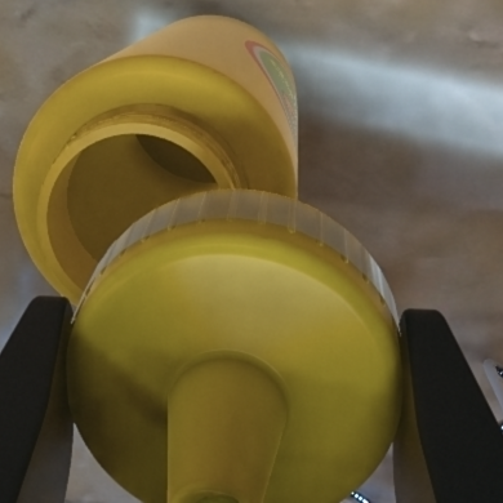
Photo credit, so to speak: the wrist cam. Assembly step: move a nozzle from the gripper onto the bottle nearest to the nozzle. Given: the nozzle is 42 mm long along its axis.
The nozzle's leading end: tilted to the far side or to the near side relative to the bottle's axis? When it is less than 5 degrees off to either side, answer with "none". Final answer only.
near side
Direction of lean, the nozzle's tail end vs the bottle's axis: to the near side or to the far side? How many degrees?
far side, 6 degrees
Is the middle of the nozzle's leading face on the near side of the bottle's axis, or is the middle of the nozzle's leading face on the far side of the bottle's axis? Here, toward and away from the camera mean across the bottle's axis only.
far side
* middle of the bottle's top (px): (136, 224)
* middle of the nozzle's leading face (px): (238, 333)
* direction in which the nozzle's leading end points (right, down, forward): [0.15, -0.36, 0.92]
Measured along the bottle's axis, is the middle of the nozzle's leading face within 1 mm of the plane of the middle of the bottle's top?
no
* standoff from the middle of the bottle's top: 22.6 mm
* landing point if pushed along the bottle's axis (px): (247, 277)
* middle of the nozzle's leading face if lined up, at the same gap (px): (108, 271)
